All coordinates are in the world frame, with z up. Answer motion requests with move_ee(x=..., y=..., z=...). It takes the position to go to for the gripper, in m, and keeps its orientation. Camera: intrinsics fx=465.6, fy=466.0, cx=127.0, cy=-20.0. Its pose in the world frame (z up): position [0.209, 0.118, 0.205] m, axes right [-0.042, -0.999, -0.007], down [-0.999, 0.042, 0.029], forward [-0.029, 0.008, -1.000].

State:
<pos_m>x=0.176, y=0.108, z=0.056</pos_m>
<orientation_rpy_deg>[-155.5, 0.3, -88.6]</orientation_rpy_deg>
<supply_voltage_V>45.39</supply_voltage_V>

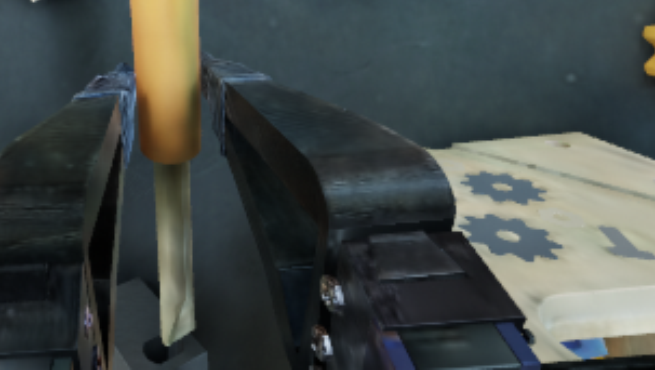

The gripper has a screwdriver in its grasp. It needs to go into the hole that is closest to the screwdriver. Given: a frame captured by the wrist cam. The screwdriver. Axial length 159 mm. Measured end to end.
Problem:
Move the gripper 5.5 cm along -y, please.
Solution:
move_ee(x=0.176, y=0.053, z=0.056)
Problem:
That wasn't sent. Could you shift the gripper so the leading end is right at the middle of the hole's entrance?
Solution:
move_ee(x=0.168, y=0.113, z=0.052)
